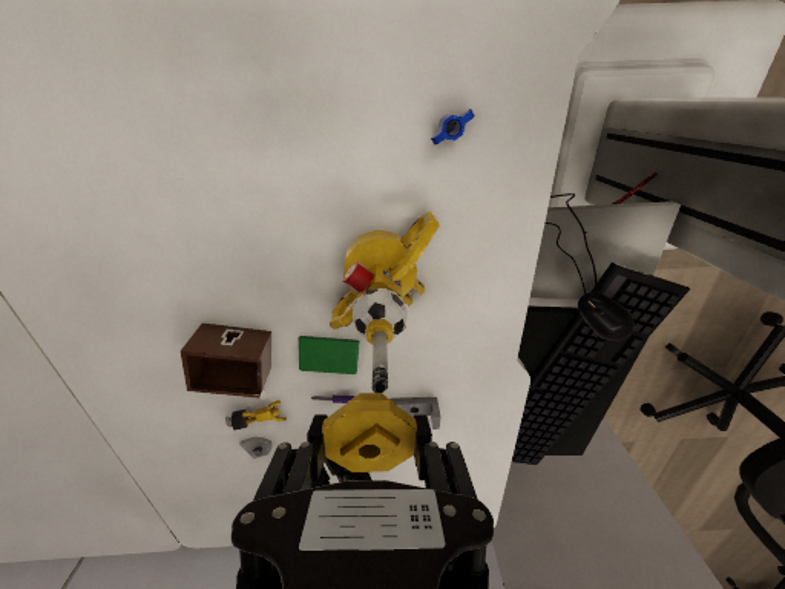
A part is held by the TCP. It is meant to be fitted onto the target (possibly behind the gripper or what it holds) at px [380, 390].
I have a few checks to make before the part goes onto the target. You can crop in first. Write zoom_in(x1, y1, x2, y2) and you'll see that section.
zoom_in(310, 330, 470, 490)
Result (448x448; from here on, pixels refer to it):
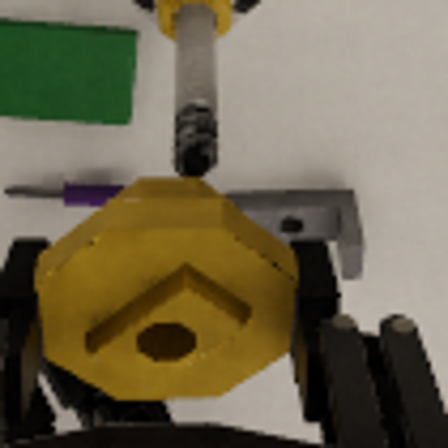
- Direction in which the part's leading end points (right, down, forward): [-0.04, -0.49, 0.87]
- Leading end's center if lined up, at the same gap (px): [196, 215]
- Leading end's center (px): [169, 226]
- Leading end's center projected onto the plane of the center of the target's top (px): [170, 180]
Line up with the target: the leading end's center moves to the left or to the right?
Right
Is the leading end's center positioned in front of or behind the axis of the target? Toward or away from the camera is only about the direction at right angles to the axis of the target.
Behind
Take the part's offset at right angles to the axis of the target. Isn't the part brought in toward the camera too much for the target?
No
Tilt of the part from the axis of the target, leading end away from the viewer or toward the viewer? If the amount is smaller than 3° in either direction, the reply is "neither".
neither
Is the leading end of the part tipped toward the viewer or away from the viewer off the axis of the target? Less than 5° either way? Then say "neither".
neither
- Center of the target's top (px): [195, 170]
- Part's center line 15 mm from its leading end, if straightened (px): [168, 289]
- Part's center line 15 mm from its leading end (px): [168, 288]
